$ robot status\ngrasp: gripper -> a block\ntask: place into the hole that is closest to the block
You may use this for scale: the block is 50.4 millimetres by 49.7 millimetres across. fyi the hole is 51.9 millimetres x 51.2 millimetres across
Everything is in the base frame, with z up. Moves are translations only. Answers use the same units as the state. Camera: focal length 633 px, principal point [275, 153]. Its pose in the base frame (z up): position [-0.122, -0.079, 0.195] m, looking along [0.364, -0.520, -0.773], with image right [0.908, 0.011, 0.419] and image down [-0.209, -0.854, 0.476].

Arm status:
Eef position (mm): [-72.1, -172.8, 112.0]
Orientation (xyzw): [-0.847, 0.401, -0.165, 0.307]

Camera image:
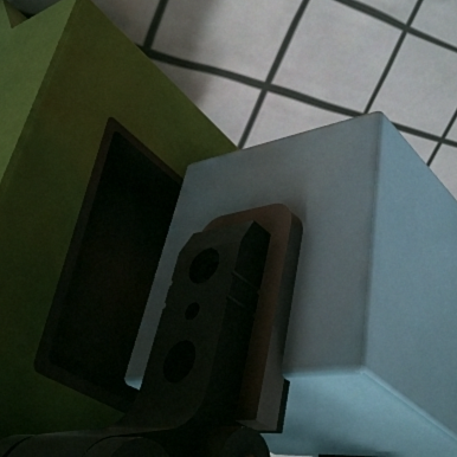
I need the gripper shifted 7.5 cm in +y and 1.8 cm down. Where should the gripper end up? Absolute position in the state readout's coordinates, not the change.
[-72.1, -97.8, 94.0]

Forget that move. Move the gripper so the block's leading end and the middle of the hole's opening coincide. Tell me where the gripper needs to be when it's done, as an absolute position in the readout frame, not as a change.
[-85.2, -162.4, 110.3]
